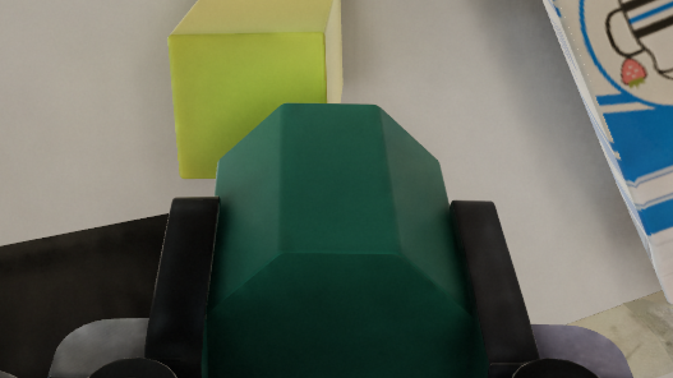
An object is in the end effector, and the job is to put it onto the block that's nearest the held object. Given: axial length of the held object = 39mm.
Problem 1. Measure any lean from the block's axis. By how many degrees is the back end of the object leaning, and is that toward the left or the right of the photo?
8°, toward the right.
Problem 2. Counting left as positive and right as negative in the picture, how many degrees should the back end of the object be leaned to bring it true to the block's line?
8°
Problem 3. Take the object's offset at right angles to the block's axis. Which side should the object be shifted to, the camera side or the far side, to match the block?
The camera side, 3.9 mm.
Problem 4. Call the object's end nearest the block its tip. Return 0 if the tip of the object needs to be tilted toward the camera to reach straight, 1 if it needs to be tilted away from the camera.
1
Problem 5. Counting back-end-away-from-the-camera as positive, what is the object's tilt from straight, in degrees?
10 degrees
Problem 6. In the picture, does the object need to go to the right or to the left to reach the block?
It needs to go to the left.
